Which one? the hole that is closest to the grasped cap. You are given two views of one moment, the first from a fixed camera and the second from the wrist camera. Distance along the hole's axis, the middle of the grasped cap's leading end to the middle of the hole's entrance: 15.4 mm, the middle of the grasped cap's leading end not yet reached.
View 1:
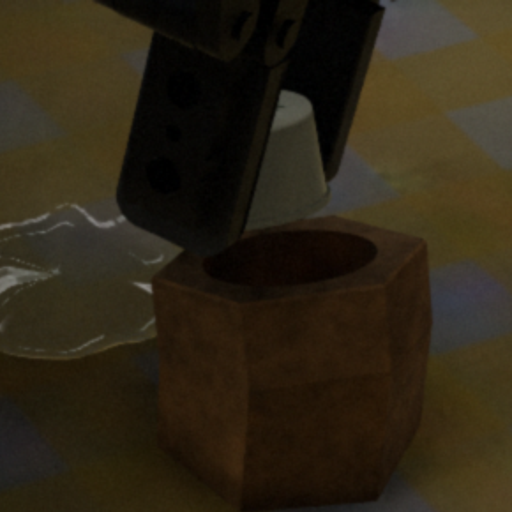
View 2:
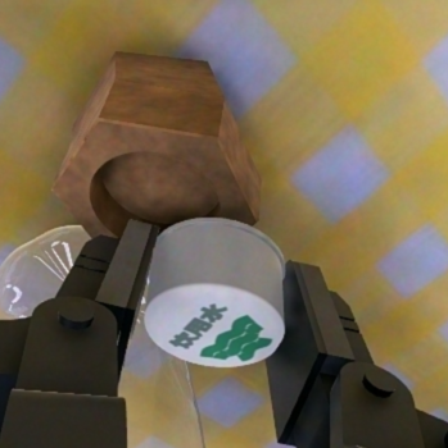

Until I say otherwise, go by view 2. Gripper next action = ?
Shift the grasped cap 17 mm left. Then push it straight in.
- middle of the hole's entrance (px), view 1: (289, 257)
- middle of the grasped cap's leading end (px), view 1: (243, 205)
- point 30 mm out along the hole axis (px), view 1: (275, 100)
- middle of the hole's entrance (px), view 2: (155, 206)
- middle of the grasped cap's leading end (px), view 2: (217, 266)
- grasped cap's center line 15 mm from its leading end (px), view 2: (209, 319)
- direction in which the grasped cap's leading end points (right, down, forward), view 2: [0.09, -0.77, 0.63]
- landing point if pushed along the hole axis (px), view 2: (223, 220)
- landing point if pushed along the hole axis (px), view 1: (251, 287)
